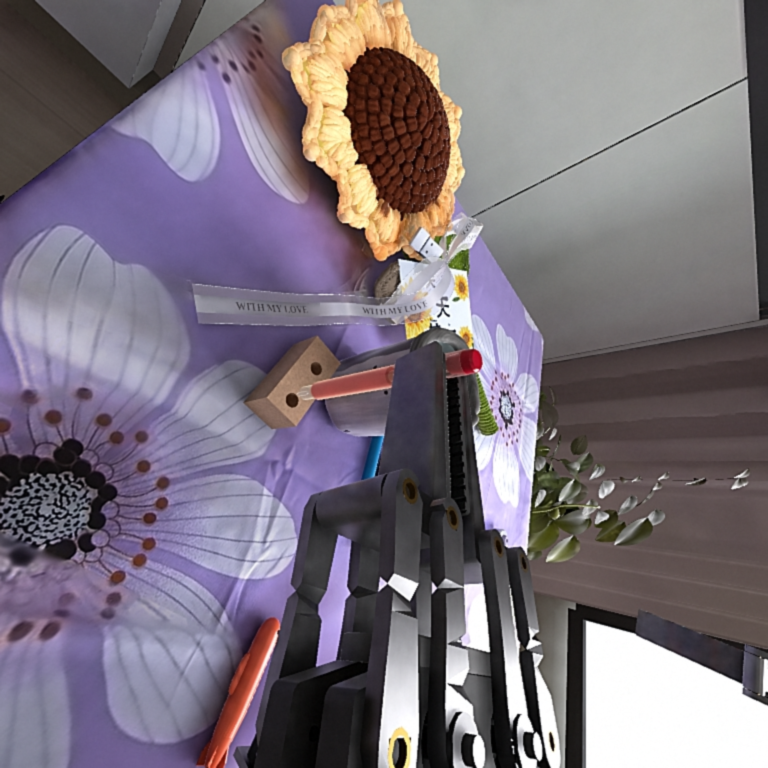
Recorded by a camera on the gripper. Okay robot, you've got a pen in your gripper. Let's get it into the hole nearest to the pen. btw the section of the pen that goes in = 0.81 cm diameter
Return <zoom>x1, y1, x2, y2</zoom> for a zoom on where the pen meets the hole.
<zoom>250, 340, 350, 440</zoom>
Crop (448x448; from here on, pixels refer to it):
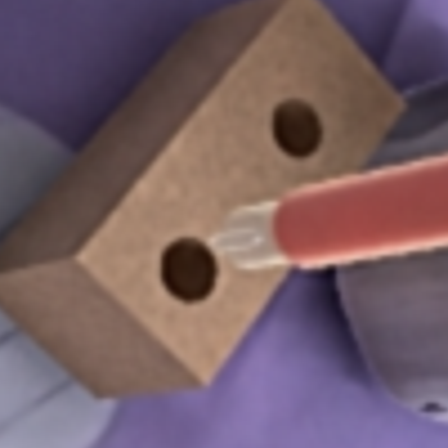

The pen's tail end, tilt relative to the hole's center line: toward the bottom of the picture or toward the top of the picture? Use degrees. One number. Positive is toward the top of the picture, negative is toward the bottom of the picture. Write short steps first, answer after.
Leading end at (213,244)
30 mm back along its center line: (351,217)
If it were straight, that would be at (350,215)
The difference has a component of 2.8 px toward the bottom of the picture
At about 8.01 px/mm, that's 2.8 / 8.01 = 0.3 mm
Its tail end leans asin(0.3 / 30) = 1° that way, so its leading end points toward the top of the picture
So: -1

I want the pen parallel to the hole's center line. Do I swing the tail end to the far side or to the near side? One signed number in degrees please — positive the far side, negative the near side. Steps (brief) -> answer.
Leading end at (213,244)
30 mm back along its center line: (351,217)
If it were straight, that would be at (350,215)
The difference has a component of 0.1 px to the far side
At about 6.27 px/mm, that's 0.1 / 6.27 = 0.0 mm
Its tail end leans asin(0.0 / 30) = 0° that way
So: 0

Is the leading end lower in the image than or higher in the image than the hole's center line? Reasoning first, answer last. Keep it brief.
Leading end at (213,244), hole at (189,270)
Gap along the axis ≈ 9.6 mm
Pushed straight in, it lands at (175,252)
Its miss has a component of 19.8 px toward the top of the picture
Scale that way ≈ 7.06 px/mm
Offset = 19.8 / 7.06 = 2.8 mm
So: Higher

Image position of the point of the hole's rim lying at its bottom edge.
(196,303)

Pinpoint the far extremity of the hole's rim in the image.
(217,264)

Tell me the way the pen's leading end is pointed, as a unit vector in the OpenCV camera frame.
[-0.73, 0.13, 0.67]
